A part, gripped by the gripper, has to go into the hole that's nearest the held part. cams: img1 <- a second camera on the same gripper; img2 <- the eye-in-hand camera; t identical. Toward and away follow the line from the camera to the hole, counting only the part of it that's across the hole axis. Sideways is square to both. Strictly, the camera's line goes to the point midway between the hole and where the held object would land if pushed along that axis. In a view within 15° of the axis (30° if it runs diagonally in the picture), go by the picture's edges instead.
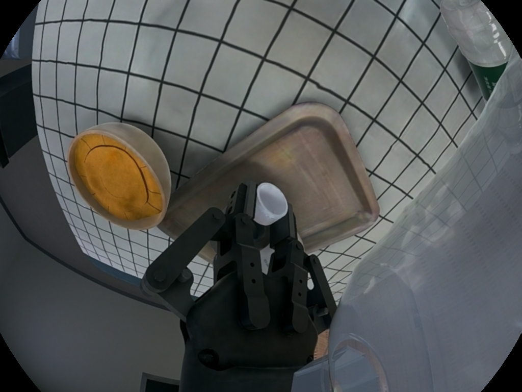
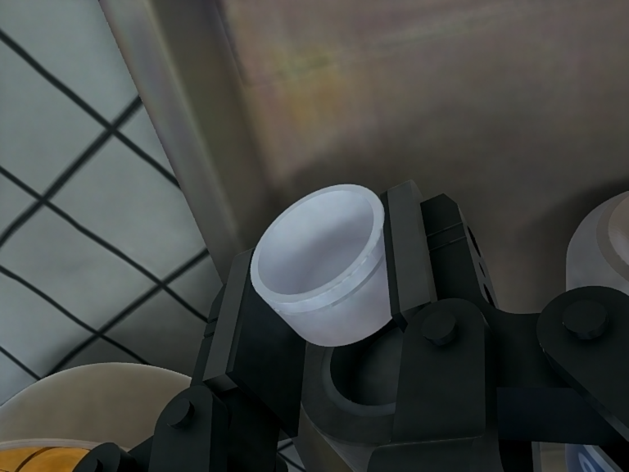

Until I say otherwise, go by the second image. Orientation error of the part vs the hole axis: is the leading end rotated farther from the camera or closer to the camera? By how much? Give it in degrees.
7° farther

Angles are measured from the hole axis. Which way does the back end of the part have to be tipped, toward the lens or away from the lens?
Away from the lens

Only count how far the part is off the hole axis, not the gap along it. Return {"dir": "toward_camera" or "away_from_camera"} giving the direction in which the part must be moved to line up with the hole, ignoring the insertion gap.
{"dir": "toward_camera"}

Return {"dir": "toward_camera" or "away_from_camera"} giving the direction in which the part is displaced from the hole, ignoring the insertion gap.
{"dir": "away_from_camera"}
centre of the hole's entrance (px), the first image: (250, 222)
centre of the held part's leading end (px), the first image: (260, 209)
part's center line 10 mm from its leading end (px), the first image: (267, 203)
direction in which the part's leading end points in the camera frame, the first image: [-0.60, 0.49, 0.63]
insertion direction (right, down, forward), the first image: [-0.60, 0.59, 0.54]
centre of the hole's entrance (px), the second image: (391, 345)
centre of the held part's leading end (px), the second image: (352, 288)
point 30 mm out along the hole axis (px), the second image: (326, 251)
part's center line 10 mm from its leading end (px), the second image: (329, 260)
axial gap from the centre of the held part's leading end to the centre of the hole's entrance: 17 mm
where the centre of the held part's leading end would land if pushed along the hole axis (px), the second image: (385, 336)
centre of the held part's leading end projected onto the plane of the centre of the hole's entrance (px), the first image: (249, 219)

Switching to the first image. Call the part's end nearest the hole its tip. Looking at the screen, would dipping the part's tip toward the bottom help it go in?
Yes

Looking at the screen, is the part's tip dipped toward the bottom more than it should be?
No
